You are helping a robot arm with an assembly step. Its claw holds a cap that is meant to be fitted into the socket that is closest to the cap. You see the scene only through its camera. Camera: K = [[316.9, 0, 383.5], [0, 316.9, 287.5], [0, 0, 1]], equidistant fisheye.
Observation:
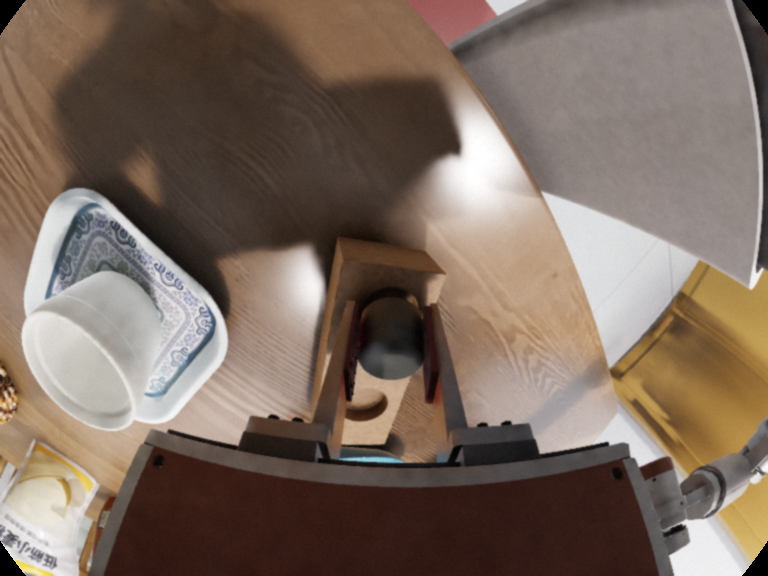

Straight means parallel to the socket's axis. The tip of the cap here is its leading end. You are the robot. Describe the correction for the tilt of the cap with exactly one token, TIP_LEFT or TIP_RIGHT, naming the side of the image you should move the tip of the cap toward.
TIP_LEFT
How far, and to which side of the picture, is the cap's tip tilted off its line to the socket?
16° to the right
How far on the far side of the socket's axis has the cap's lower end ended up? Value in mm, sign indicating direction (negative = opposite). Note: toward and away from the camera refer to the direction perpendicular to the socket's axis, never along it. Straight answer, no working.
-0.2
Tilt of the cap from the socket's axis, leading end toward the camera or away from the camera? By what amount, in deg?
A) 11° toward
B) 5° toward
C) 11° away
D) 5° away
B
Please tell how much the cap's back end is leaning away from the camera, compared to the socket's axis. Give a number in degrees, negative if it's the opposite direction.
5
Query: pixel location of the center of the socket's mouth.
[389, 314]
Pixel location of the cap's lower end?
[391, 321]
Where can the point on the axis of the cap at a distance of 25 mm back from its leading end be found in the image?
[391, 358]
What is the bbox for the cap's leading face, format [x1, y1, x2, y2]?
[361, 297, 422, 342]
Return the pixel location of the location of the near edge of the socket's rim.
[378, 289]
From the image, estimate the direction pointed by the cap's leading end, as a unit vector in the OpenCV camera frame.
[0.03, -0.60, 0.80]
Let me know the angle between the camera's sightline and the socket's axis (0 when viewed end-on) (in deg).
34°
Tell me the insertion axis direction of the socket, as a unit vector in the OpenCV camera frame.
[-0.20, -0.44, 0.87]
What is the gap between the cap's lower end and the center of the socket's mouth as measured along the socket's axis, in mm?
7.2 mm
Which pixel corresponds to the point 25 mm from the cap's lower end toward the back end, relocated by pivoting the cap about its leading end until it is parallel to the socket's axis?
[404, 351]
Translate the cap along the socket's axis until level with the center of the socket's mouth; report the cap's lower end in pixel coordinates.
[388, 314]
